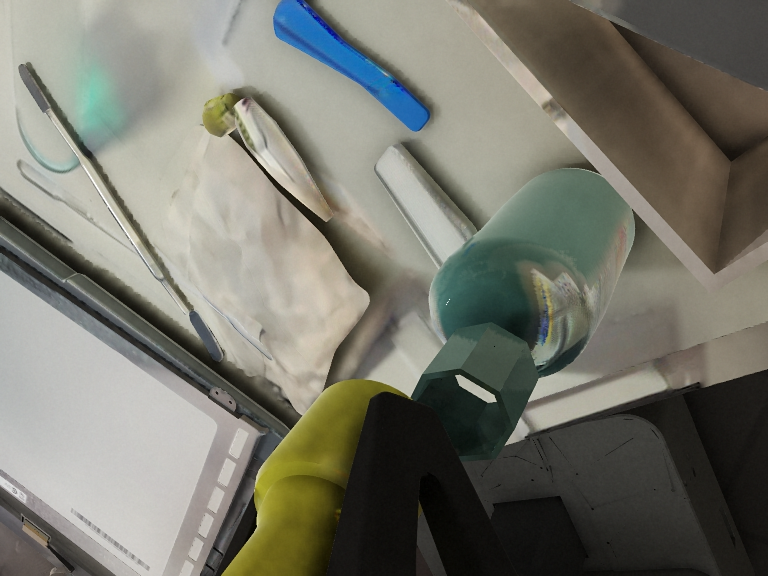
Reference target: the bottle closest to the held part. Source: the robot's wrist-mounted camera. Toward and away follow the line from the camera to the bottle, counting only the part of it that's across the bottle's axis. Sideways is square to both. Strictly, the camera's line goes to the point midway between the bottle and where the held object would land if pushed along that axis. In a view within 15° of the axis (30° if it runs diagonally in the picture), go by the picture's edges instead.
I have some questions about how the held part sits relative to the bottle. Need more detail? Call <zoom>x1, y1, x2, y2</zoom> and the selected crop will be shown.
<zoom>230, 206, 600, 576</zoom>
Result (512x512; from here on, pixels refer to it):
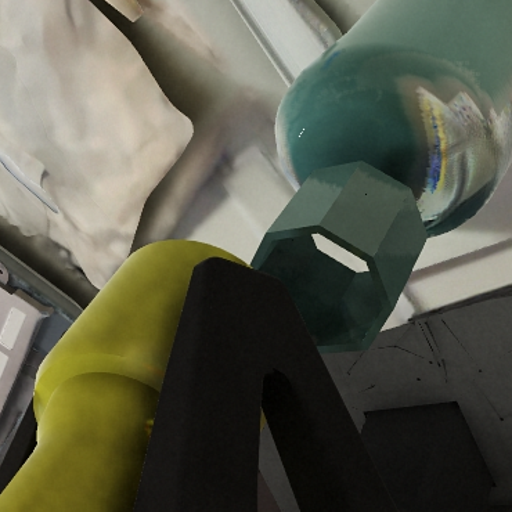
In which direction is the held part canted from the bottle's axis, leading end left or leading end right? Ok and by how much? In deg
left, 2 deg
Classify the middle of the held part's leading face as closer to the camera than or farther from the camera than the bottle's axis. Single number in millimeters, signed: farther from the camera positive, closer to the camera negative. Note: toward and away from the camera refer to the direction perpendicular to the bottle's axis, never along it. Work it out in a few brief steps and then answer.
Leading end at (206, 318), bottle at (317, 291)
Gap along the axis ≈ 12.9 mm
Pushed straight on, it lands at (241, 272)
Its miss has a component of 27.9 px farther from the camera
Scale that way ≈ 4.96 px/mm
Offset = 27.9 / 4.96 = 5.6 mm
So: 5.6
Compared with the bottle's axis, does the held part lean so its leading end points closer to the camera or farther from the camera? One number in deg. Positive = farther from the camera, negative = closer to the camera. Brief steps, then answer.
If it were straight, the held part would be seen about 44° from end-on
It's seen about 45° from end-on
Its back end leans 45 - 44 = 1° farther from the camera, so its leading end points closer to the camera
So: -1
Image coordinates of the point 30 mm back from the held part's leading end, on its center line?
(107, 466)
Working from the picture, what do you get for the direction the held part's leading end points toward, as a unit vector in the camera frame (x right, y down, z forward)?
[0.40, -0.42, 0.82]
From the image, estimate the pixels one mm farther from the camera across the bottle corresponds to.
5.1
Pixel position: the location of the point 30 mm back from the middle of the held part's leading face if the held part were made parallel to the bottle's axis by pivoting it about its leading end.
(100, 459)
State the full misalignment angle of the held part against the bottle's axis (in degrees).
2 deg
